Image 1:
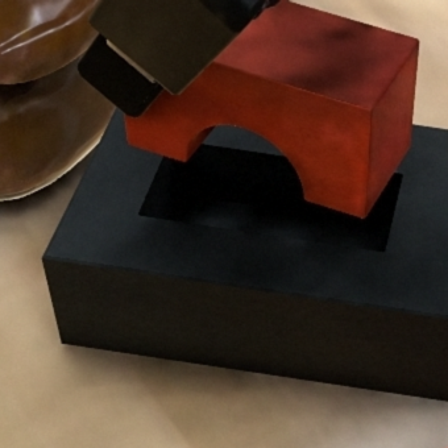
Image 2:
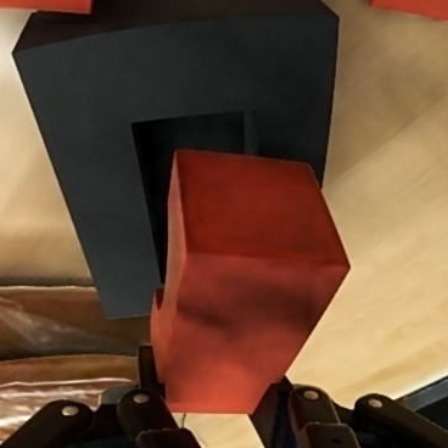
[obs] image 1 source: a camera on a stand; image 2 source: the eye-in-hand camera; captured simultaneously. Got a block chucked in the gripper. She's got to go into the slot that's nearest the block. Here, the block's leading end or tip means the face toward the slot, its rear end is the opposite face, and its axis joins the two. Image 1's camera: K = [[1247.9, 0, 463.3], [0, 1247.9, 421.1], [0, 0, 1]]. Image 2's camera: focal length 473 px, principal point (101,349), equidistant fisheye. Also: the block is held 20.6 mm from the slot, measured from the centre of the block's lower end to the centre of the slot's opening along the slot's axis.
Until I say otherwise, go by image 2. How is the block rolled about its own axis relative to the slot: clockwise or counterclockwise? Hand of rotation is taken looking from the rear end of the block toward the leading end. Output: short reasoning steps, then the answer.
Across its leading end, its midline runs from (160,248) to (274,256)
Matched to the slot, that would run from (160,257) to (276,248)
So it's rolled about 12° clockwise
Answer: clockwise
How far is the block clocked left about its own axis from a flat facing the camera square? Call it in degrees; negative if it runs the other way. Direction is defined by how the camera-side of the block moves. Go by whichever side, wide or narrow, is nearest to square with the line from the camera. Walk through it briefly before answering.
Across its leading end, its midline runs from (160,248) to (274,256)
Square to the camera, that would run from (161,260) to (276,244)
So it's rolled about 17° right
Answer: -17
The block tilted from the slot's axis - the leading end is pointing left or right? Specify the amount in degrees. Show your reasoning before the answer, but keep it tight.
Leading end at (218,252)
30 mm back along its center line: (230,331)
If it were straight, that would be at (231,332)
The difference has a component of 1.0 px left
At about 3.61 px/mm, that's 1.0 / 3.61 = 0.3 mm
Its rear end leans asin(0.3 / 30) = 1° that way, so its leading end points right
Answer: right, 1 deg
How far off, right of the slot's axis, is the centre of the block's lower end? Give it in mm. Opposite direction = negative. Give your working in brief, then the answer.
Leading end at (218,252), slot at (202,209)
Gap along the axis ≈ 20.6 mm
Pushed straight in, it lands at (211,208)
Its miss has a component of 8.3 px right
Scale that way ≈ 2.92 px/mm
Offset = 8.3 / 2.92 = 2.8 mm
Answer: 2.8
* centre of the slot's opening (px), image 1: (274,194)
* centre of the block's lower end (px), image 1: (271,146)
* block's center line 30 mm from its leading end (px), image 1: (269,59)
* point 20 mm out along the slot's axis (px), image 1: (272,142)
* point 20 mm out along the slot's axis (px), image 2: (209,252)
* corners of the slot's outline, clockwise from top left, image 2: (130,122), (258,110), (252,275), (161,283)
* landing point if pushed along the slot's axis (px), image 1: (273,200)
